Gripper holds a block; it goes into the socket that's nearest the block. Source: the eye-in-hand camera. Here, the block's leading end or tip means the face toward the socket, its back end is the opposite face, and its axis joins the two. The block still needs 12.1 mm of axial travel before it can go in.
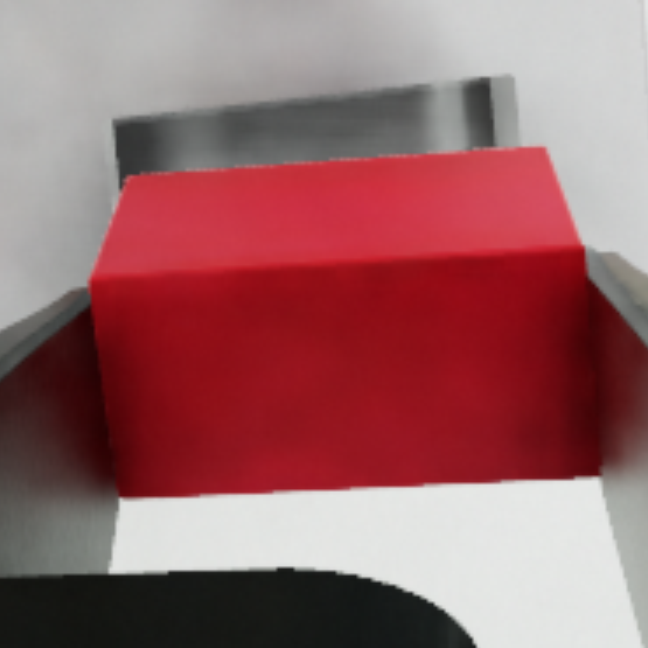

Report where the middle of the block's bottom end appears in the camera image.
(343,257)
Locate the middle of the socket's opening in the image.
(319,202)
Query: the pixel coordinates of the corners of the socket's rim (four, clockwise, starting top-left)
(102,119), (514,73), (532,282), (125,329)
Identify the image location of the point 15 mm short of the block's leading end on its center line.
(344,324)
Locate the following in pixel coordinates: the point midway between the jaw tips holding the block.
(336,250)
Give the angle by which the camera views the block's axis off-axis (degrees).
27
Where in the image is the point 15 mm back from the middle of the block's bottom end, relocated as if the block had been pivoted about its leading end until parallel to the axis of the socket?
(362,318)
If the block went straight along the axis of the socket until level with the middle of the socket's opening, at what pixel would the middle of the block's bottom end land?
(331,215)
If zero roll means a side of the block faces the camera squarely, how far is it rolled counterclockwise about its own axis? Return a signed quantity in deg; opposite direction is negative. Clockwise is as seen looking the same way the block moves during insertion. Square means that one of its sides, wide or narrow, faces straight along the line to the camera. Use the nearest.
6
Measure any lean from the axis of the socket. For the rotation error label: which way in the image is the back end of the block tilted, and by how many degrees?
Left, 8°
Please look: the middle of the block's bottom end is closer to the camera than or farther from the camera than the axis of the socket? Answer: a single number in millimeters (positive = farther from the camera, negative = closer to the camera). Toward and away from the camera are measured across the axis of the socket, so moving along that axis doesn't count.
2.2
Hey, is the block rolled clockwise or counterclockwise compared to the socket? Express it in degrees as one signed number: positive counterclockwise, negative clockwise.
1
